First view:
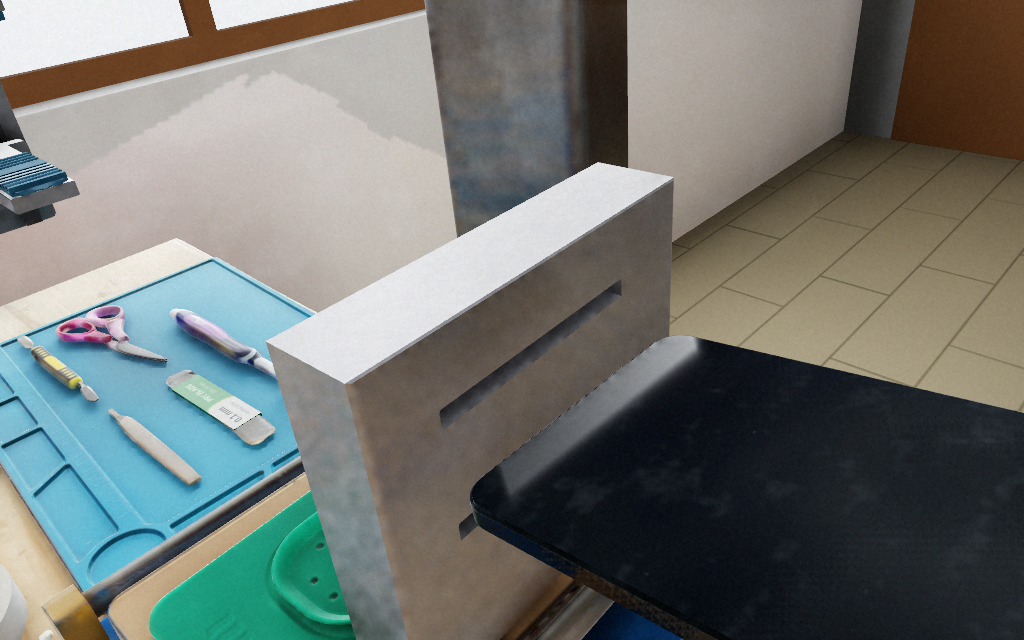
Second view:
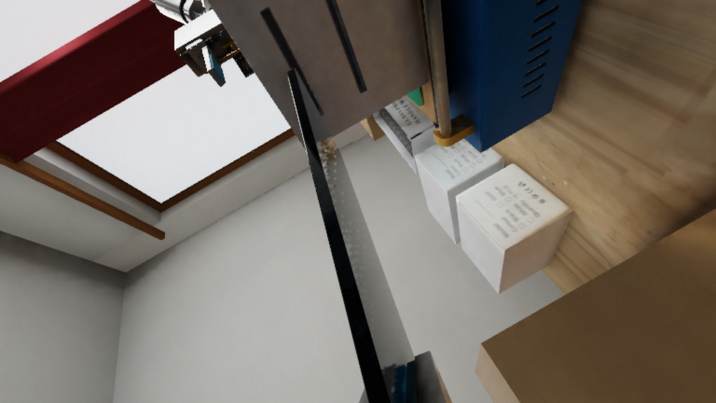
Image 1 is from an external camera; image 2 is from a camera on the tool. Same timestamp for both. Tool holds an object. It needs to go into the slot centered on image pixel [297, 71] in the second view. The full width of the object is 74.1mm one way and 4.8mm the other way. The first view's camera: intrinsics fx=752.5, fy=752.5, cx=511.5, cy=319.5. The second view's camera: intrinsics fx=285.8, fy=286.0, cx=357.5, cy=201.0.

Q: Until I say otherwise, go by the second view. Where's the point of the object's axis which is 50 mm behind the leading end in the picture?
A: [334, 169]

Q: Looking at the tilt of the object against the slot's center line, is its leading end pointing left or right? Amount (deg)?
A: right, 6.5°

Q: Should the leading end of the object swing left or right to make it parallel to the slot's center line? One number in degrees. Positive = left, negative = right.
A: +6.5

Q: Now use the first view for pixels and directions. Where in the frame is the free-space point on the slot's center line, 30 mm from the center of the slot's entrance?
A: [638, 384]

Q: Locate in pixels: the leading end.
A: [576, 411]

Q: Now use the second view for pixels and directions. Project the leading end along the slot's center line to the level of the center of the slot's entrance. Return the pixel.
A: [306, 99]

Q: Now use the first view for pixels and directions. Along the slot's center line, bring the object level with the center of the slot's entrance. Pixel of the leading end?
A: [489, 372]

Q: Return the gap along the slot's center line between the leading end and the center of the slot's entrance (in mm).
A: 26.6 mm

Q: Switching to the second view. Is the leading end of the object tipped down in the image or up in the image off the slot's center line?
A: up

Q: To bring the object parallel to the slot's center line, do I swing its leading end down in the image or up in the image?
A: down

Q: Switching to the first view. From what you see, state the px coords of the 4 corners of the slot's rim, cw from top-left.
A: [438, 411], [621, 278], [621, 296], [442, 430]

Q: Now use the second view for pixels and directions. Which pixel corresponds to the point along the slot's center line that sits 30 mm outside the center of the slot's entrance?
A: [309, 89]

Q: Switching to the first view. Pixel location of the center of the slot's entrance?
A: [541, 346]

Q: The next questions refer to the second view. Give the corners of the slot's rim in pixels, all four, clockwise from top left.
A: [259, 12], [268, 6], [324, 114], [318, 118]

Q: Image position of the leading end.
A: [317, 117]

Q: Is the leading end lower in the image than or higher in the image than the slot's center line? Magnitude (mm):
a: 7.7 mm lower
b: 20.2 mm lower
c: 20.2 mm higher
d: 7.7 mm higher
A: b

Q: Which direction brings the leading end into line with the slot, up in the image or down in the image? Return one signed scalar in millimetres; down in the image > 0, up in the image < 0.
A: -20.2

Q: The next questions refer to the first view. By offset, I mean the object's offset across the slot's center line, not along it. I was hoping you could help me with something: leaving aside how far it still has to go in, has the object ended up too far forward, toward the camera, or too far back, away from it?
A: forward

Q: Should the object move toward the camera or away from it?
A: away
